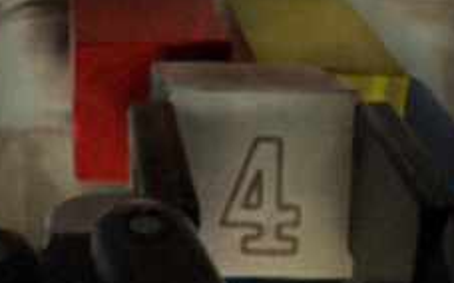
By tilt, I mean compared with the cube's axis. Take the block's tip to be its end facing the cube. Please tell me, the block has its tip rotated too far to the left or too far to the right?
Too far to the left.

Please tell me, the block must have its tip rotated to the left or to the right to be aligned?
To the right.

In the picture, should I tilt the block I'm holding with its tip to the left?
No

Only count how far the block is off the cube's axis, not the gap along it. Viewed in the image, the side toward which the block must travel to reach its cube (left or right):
Left

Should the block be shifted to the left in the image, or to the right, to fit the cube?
It should be shifted to the left.

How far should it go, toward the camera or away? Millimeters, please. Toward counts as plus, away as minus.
+4.1 mm

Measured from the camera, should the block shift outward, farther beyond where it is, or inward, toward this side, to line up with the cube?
Inward

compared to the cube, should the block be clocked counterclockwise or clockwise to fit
counterclockwise

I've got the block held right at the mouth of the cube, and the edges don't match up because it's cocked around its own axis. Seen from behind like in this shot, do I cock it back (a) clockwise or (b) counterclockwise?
b

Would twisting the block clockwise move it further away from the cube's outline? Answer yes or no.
Yes

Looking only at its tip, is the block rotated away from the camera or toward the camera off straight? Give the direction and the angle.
Away from the camera, 13°

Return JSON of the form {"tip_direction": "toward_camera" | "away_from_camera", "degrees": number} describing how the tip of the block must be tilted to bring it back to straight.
{"tip_direction": "toward_camera", "degrees": 13}

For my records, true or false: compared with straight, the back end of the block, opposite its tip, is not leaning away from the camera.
True
